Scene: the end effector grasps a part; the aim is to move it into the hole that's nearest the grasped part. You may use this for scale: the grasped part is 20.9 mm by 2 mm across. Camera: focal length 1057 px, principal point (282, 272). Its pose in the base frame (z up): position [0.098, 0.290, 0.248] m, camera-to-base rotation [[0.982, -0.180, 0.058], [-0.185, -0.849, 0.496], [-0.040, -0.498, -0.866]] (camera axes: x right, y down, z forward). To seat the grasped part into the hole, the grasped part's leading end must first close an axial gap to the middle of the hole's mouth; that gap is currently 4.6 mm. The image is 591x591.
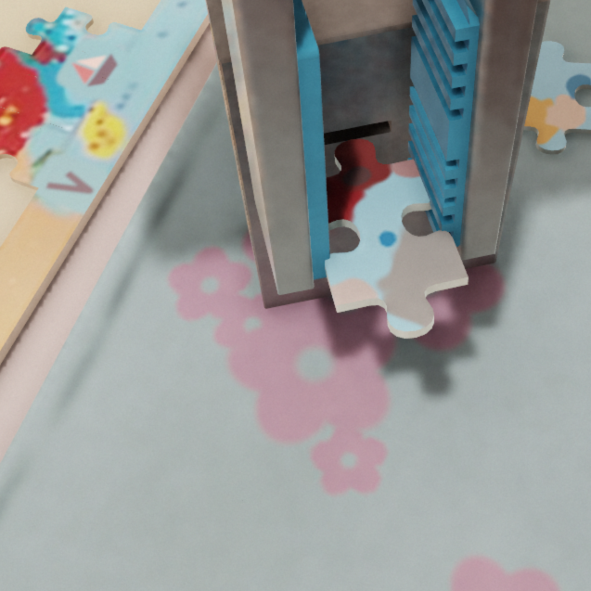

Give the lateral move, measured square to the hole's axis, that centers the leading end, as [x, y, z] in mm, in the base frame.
[-2.7, 0.0, -3.7]
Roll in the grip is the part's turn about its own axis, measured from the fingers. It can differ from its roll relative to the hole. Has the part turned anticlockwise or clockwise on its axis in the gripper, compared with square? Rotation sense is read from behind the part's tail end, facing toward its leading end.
Anticlockwise
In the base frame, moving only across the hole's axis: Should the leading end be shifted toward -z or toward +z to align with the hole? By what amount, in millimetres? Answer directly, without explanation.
-z, 4 mm
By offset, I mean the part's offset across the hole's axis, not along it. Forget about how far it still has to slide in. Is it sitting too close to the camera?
Yes
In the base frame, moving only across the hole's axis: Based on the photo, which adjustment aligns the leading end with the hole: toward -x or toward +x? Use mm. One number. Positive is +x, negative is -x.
-3
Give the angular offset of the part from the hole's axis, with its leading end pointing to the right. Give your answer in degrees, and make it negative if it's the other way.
-2
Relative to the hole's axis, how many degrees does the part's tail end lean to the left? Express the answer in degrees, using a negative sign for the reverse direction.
-2
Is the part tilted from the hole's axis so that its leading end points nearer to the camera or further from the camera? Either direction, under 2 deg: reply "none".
Further
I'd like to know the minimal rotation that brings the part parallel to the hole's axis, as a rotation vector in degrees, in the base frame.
[9, 0, -1]
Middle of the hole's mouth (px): (330, 137)
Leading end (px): (351, 142)
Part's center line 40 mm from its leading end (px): (412, 324)
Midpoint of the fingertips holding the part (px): (371, 221)
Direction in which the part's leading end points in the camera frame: [-0.19, -0.76, 0.62]
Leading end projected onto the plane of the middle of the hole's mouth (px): (345, 122)
